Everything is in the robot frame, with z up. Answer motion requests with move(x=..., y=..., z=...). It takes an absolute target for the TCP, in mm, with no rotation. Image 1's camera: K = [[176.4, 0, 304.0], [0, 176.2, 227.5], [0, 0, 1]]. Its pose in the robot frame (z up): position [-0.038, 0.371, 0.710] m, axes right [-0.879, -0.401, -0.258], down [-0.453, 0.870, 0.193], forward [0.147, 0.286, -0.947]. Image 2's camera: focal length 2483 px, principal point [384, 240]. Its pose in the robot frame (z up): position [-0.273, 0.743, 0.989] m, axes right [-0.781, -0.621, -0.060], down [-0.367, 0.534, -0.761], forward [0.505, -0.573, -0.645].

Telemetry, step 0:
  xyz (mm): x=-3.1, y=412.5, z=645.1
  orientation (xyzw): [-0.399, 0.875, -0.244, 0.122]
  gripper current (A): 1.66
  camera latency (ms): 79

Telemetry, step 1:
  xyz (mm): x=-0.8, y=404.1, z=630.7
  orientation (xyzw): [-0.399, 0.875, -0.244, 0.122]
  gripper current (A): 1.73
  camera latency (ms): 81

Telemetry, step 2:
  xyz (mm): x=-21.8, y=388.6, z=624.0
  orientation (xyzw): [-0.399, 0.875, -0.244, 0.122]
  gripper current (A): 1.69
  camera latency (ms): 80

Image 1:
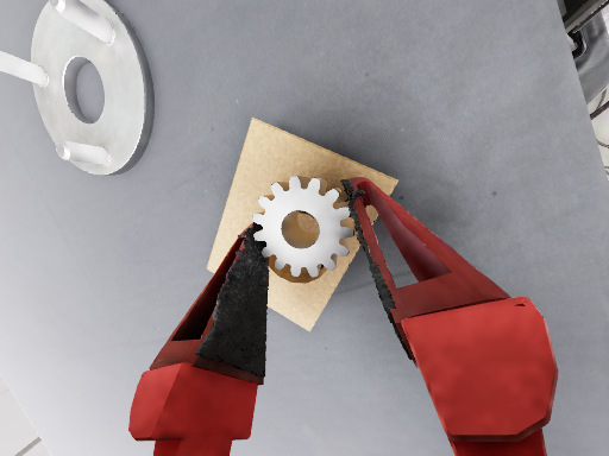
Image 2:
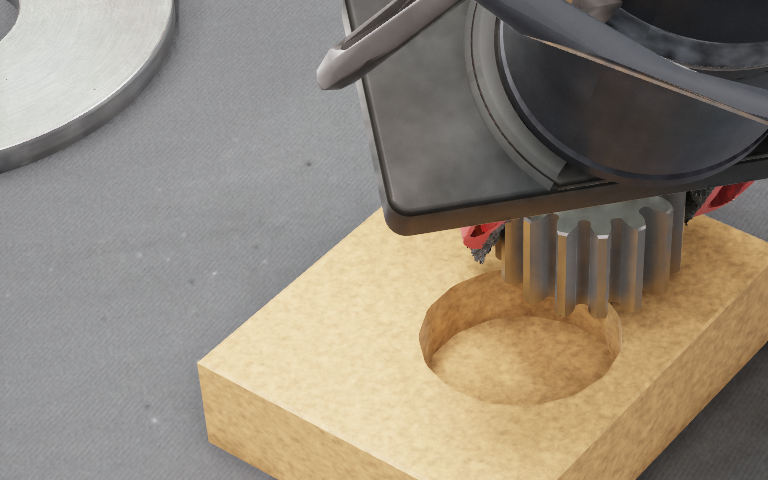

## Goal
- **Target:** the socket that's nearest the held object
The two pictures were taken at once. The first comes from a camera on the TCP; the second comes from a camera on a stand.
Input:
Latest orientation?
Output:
[-0.399, 0.875, -0.244, 0.122]
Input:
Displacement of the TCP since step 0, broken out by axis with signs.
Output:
x=-18.7, y=-23.9, z=-21.1
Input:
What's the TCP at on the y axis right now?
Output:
388.6
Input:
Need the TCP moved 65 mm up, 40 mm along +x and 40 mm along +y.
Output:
move(x=18.2, y=428.6, z=689.0)
